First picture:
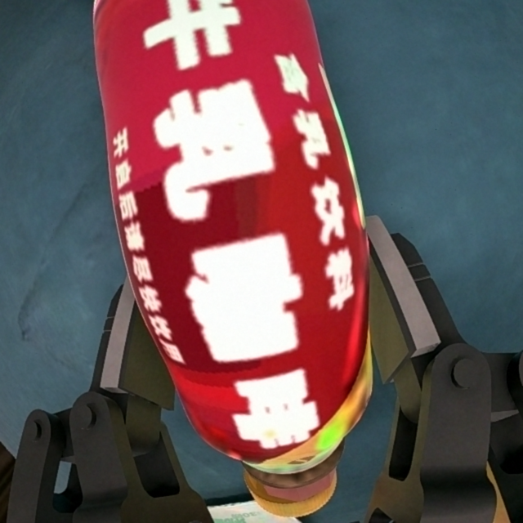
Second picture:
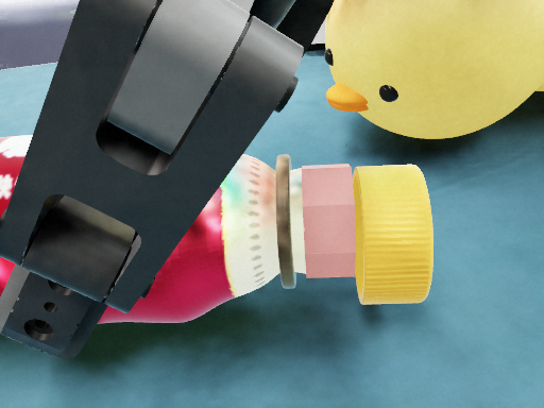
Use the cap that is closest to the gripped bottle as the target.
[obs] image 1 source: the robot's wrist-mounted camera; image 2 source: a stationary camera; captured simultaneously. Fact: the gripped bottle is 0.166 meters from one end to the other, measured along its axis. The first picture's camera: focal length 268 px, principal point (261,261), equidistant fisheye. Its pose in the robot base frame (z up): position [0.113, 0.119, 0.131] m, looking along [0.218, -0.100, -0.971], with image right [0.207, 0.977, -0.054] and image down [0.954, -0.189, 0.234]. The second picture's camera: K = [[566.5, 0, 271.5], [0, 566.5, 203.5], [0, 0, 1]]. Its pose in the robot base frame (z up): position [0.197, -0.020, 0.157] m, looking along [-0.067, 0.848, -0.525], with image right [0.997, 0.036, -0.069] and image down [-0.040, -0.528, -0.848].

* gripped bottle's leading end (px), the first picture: (297,468)
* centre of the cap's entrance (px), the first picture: (288,465)
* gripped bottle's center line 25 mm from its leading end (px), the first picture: (288,430)
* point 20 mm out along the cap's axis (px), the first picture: (280,436)
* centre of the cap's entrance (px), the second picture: (357,235)
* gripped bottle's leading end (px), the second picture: (351,218)
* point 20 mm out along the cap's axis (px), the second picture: (283,237)
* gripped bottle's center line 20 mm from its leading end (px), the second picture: (278,221)
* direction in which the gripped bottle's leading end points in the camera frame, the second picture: [1.00, -0.04, -0.08]
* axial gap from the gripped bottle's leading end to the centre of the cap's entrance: 1 mm
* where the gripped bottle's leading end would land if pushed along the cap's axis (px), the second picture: (356,218)
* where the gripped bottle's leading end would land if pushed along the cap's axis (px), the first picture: (297,470)

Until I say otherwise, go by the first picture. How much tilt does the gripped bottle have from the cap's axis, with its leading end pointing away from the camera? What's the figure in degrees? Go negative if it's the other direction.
0

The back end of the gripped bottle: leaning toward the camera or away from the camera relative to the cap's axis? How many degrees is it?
0 degrees

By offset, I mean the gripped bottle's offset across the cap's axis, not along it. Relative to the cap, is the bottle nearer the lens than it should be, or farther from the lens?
Nearer

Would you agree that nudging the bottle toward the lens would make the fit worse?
Yes

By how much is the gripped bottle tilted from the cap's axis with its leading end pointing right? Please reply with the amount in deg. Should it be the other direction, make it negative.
0
